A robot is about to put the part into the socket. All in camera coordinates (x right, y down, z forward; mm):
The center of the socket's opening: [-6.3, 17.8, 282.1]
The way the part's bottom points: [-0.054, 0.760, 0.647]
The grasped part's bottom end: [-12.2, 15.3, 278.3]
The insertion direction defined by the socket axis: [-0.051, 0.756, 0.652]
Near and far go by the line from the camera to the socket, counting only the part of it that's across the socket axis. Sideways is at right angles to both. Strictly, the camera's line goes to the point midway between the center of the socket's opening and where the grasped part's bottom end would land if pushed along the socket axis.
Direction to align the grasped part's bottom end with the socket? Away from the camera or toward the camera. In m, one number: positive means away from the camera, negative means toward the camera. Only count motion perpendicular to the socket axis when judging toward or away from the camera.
0.001
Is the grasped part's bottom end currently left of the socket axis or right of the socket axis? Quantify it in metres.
left, 0.006 m
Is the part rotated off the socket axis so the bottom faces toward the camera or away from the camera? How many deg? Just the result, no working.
0°
